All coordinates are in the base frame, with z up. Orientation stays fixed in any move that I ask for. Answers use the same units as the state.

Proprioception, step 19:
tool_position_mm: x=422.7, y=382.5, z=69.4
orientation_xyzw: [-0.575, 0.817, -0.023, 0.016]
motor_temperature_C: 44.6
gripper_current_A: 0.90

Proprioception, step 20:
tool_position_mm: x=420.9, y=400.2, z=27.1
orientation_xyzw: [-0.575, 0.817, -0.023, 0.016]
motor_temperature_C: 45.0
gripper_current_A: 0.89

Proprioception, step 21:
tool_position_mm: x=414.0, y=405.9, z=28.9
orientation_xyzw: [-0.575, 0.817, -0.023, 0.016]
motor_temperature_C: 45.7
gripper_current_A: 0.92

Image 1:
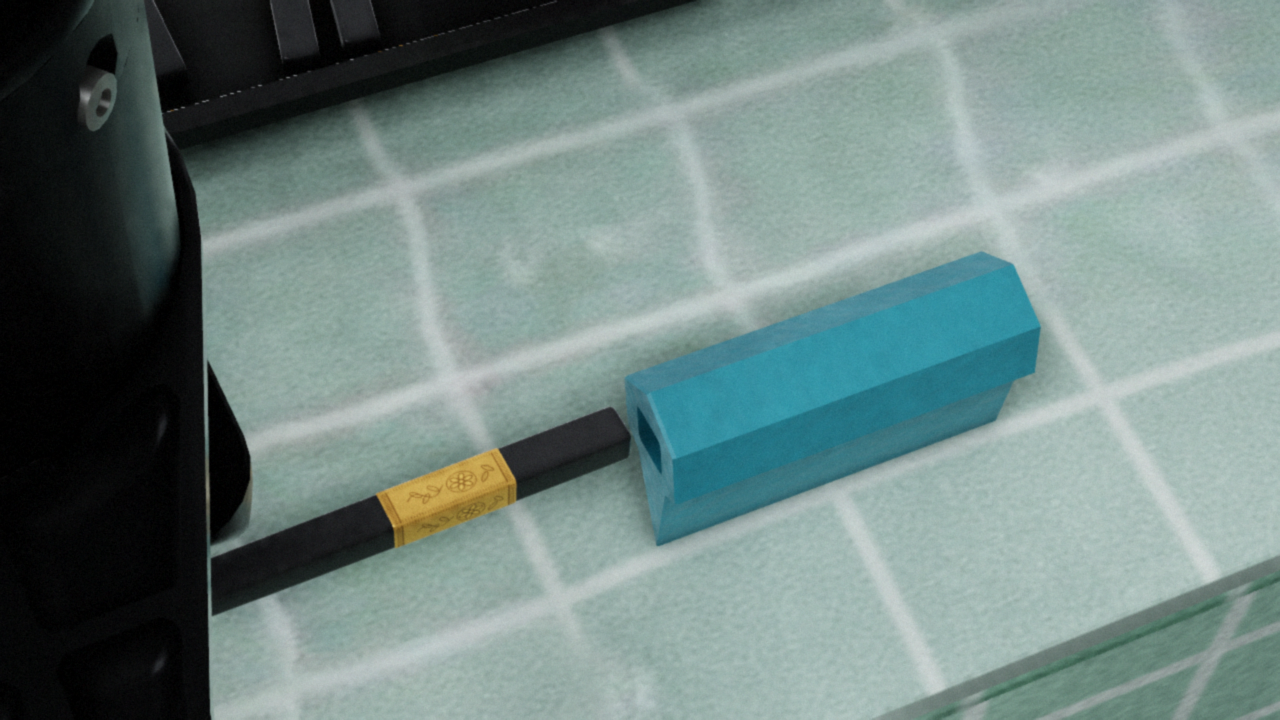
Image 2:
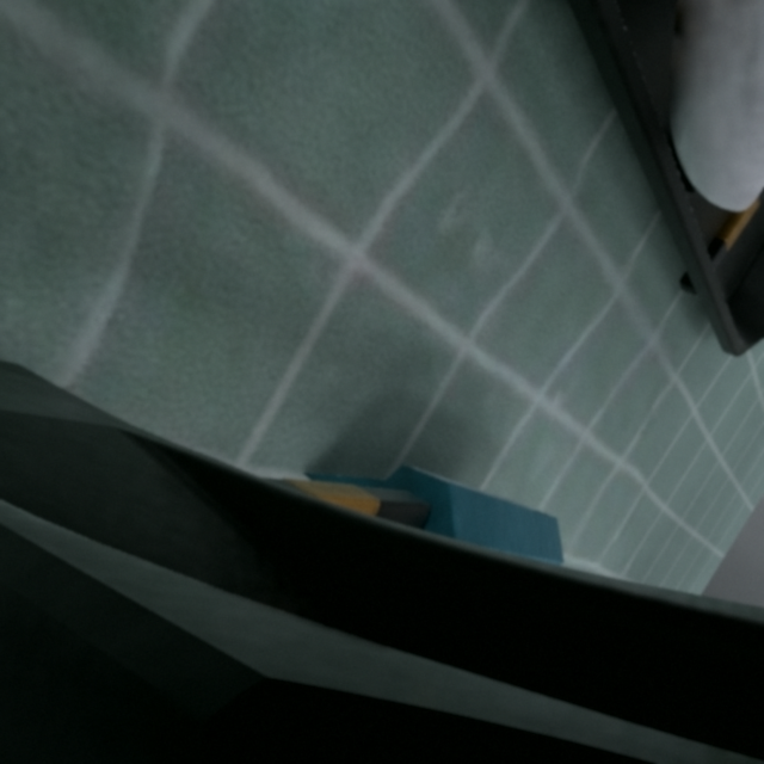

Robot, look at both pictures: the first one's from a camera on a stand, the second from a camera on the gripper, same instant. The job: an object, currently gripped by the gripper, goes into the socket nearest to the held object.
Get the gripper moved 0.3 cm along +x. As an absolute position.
x=417.0, y=405.9, z=28.9
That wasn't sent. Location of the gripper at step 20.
x=420.9, y=400.2, z=27.1
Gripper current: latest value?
0.92 A
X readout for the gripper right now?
414.0
